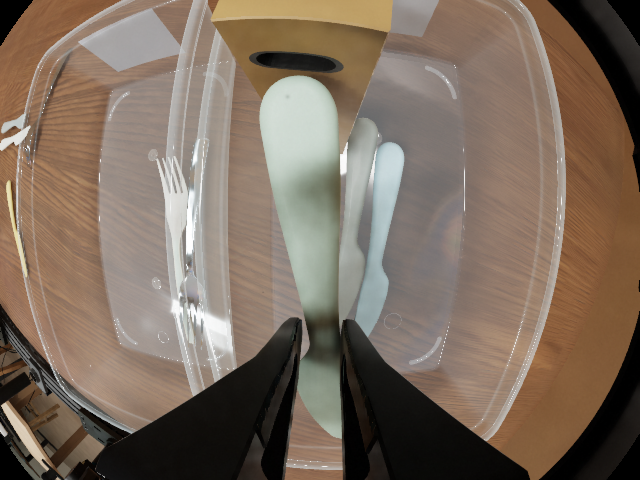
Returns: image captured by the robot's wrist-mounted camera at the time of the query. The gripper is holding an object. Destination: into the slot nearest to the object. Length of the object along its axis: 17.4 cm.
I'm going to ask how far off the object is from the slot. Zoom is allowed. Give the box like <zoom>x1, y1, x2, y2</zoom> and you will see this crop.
<zoom>90, 0, 440, 350</zoom>
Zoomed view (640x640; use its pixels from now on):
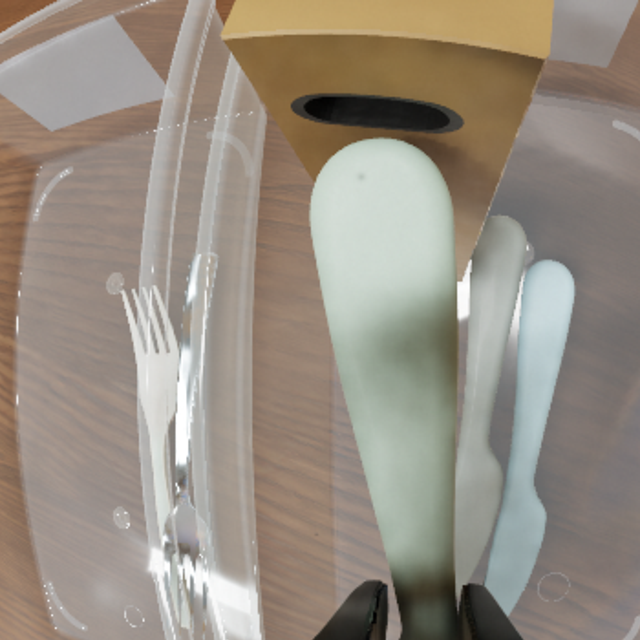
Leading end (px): [371, 140]
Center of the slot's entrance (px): [375, 112]
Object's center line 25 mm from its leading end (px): [388, 290]
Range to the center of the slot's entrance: 7.9 cm
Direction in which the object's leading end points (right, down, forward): [-0.11, -0.94, -0.33]
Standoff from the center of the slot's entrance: 4.1 mm
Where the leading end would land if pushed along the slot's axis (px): [375, 119]
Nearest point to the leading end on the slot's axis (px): [370, 134]
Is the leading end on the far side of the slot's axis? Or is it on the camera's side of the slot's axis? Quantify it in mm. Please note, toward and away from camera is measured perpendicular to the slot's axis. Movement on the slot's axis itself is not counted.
2.1 mm to the far side
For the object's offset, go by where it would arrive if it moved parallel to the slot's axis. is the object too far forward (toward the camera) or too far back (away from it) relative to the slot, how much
too far back, 2.1 mm
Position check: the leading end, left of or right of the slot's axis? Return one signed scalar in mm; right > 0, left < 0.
+0.3
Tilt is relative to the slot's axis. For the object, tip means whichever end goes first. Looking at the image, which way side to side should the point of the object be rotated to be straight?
Right
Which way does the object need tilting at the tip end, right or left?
Right
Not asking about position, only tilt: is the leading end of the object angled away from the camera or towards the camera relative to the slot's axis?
Towards
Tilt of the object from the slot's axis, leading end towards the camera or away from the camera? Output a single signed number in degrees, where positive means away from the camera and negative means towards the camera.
-8
